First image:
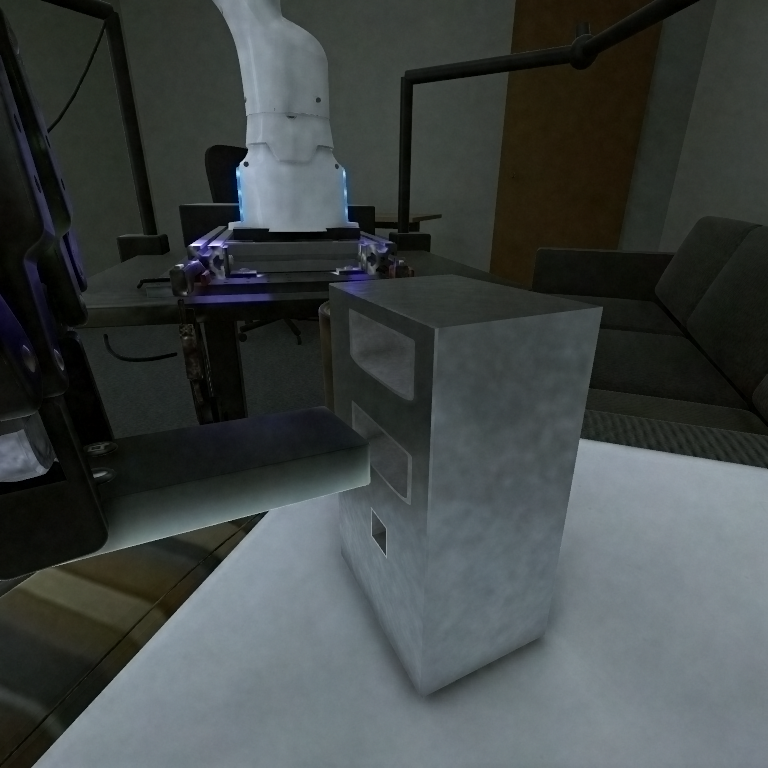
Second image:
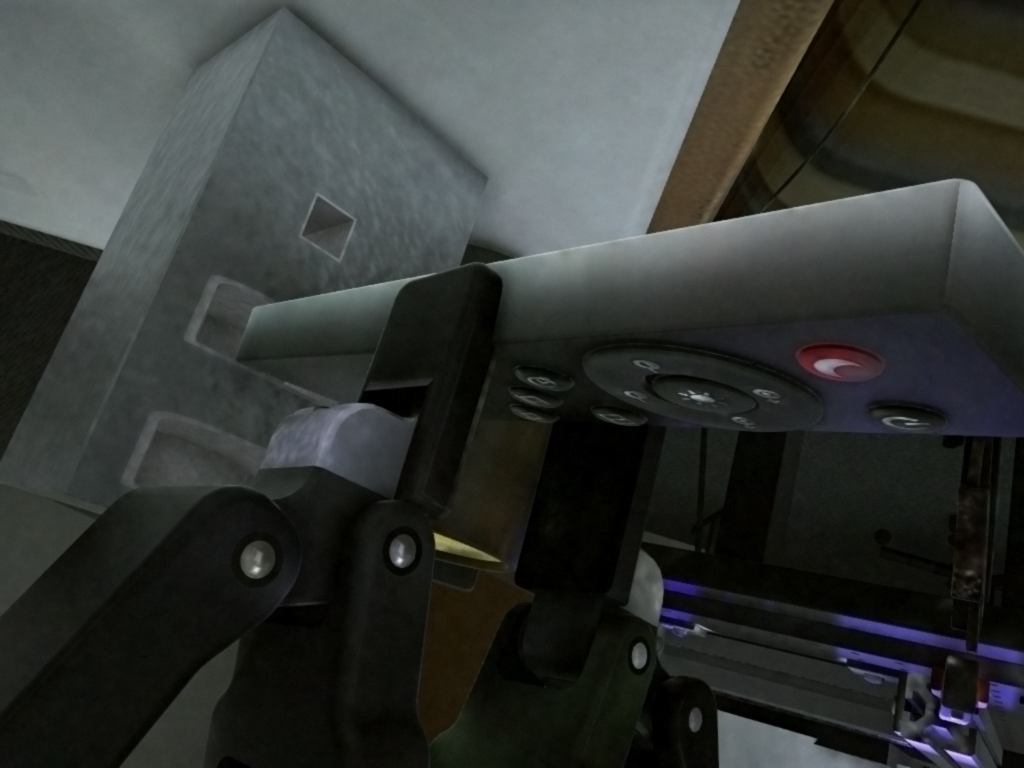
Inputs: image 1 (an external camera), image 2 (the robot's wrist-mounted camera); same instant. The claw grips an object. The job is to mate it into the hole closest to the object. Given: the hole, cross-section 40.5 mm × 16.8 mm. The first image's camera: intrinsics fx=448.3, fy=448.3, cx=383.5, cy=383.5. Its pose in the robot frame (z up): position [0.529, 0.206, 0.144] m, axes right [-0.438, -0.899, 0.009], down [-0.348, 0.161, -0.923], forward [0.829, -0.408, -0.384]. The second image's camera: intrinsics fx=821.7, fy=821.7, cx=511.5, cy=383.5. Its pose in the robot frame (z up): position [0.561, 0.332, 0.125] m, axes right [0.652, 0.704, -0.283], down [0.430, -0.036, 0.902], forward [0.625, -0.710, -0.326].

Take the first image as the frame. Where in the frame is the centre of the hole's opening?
(378, 449)

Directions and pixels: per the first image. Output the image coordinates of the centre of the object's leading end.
(346, 442)

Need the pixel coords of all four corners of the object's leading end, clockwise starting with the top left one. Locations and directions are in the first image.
(324, 404), (372, 443), (372, 488), (326, 442)

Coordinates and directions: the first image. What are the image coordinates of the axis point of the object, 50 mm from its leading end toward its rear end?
(183, 476)

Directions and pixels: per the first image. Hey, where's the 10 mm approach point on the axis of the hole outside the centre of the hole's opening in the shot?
(350, 456)

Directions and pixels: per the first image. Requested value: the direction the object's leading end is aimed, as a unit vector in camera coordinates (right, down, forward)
[0.88, -0.13, 0.45]

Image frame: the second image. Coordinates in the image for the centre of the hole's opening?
(281, 346)

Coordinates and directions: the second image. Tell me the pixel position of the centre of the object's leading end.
(315, 361)

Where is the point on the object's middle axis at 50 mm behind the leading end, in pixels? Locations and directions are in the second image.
(441, 353)

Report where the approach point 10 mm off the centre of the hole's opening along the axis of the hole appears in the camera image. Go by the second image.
(303, 343)

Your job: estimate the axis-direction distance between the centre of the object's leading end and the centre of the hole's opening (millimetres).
9.2 mm

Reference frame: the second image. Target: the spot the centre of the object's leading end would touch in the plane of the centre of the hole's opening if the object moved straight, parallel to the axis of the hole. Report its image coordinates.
(295, 363)

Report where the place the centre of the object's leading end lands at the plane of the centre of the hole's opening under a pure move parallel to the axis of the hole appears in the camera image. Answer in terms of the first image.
(371, 437)

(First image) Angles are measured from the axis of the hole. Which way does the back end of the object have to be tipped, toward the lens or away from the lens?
Away from the lens

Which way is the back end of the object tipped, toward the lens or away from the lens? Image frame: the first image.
Toward the lens

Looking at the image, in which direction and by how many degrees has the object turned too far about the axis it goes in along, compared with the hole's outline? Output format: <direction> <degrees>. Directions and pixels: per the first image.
counterclockwise 4.3

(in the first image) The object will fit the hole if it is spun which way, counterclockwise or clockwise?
clockwise

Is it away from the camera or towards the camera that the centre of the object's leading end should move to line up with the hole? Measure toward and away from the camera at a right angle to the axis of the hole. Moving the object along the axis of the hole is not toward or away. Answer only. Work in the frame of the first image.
Towards

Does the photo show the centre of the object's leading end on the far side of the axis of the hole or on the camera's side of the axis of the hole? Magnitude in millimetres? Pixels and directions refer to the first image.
Far side, 3.2 mm

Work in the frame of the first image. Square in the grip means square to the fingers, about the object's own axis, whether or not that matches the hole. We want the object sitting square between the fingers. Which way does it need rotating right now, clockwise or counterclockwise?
It needs rotating clockwise, by 6.5°.

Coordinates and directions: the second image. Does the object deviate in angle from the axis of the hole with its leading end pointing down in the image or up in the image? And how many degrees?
Up, 1.1°
